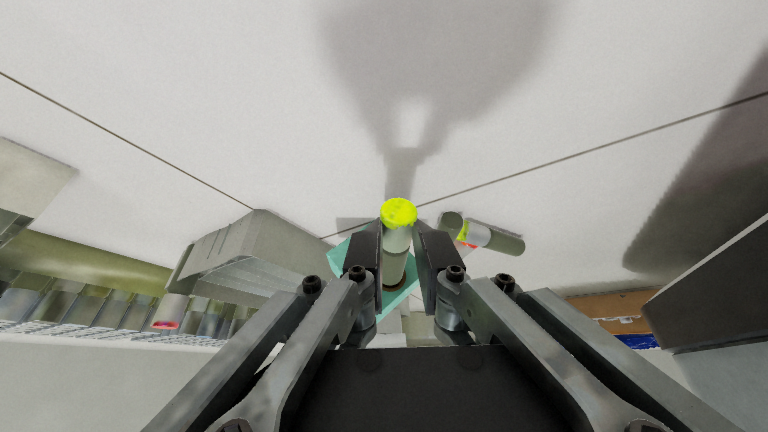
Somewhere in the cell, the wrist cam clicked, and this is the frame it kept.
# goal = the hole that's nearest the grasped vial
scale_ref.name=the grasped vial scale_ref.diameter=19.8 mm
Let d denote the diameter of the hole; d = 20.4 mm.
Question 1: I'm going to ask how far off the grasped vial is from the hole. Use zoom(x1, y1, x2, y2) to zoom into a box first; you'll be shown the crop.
zoom(330, 220, 430, 320)
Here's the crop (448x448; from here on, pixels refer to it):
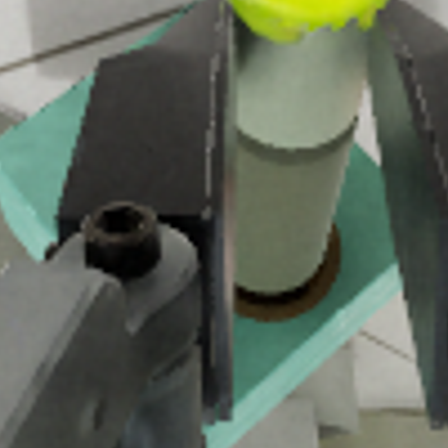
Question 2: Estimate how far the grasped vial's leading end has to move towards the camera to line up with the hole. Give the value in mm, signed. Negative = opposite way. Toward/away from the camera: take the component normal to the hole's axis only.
0.3
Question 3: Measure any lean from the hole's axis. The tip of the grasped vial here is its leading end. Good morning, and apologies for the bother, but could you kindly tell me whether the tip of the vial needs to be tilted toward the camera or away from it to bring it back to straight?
Away
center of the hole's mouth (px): (268, 247)
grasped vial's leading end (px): (266, 241)
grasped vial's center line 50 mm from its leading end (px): (290, 87)
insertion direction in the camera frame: [-0.05, 0.55, 0.84]
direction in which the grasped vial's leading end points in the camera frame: [-0.04, 0.61, 0.79]
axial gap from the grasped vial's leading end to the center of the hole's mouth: 1.8 mm
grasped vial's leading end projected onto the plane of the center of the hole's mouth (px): (266, 245)
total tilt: 4°
